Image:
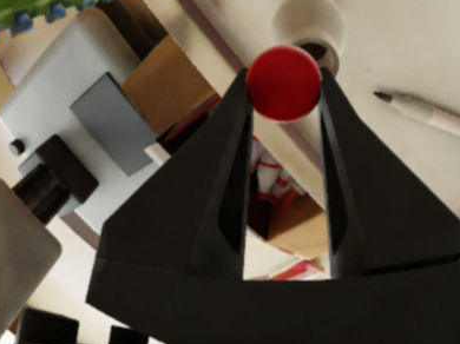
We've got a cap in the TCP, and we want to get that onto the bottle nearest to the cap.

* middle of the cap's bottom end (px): (284, 80)
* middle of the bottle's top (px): (311, 64)
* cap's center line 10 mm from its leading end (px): (284, 84)
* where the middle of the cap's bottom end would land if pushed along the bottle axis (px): (285, 71)
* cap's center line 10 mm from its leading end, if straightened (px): (283, 90)
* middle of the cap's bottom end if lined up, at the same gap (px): (311, 73)
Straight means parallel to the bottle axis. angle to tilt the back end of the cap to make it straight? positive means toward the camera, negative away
-13°
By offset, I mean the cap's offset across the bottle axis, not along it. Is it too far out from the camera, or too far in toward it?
Too far out from the camera, 2.9 mm.
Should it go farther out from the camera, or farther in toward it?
Farther in toward the camera, 2.9 mm.
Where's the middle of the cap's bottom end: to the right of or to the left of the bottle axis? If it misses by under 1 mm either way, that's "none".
left
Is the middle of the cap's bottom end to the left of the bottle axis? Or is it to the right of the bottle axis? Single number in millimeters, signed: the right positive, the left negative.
-9.5
